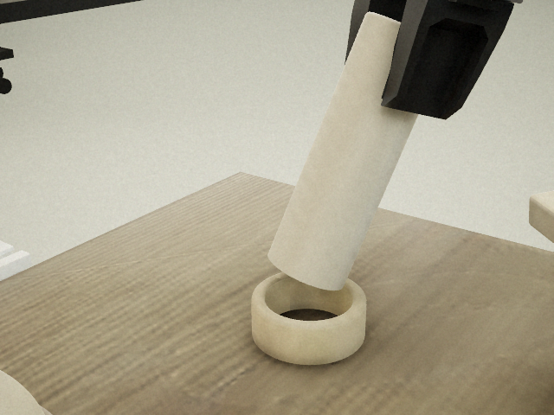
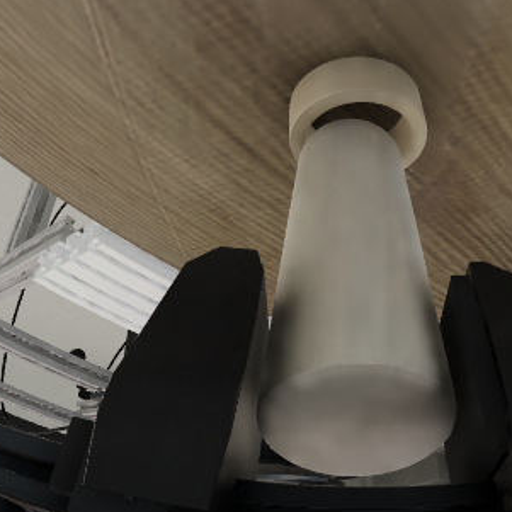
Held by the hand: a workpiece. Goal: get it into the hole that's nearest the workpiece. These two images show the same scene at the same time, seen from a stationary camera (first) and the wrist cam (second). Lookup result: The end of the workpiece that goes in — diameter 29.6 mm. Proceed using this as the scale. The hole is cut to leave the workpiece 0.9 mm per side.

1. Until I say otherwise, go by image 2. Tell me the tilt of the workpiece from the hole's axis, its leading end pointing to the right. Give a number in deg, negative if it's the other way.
0

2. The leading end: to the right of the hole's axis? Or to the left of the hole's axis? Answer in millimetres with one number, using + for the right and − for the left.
-3.2

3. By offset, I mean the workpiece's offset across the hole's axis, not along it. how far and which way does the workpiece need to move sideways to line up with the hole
3.2 mm right

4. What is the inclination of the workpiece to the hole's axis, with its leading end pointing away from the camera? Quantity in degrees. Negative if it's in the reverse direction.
+24

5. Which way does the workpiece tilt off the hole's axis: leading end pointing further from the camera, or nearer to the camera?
further
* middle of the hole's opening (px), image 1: (308, 295)
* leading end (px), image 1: (305, 270)
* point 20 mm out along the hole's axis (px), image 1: (309, 245)
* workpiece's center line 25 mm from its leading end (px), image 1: (332, 207)
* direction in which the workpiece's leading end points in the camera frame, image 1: [-0.38, 0.90, 0.23]
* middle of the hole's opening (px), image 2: (359, 143)
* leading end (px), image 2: (350, 166)
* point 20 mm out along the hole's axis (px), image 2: (364, 196)
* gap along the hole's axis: 8.6 mm
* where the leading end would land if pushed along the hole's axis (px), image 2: (348, 144)
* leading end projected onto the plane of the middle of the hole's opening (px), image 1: (305, 291)
